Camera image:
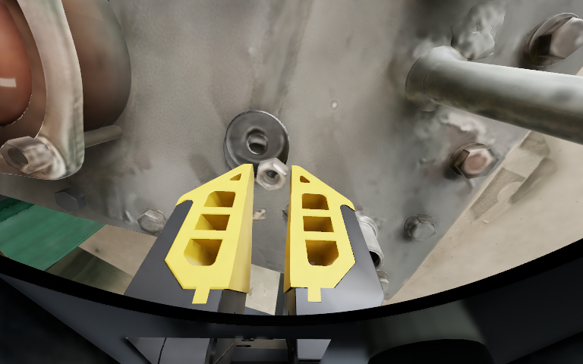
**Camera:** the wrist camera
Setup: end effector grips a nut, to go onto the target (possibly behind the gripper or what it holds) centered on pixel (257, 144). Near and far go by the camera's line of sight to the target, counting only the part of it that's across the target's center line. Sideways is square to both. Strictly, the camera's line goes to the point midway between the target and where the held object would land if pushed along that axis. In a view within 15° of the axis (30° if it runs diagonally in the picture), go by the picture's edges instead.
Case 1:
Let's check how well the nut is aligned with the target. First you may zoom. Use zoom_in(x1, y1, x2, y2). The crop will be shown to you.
zoom_in(210, 60, 380, 230)
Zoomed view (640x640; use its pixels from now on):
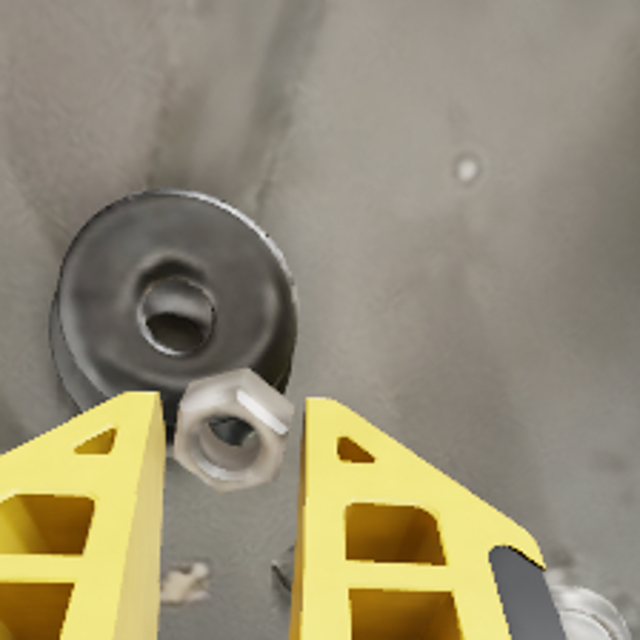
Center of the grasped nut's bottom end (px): [237, 420]
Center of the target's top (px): [176, 317]
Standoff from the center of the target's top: 31.2 mm
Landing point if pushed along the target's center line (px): [263, 351]
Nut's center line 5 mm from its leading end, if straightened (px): [232, 434]
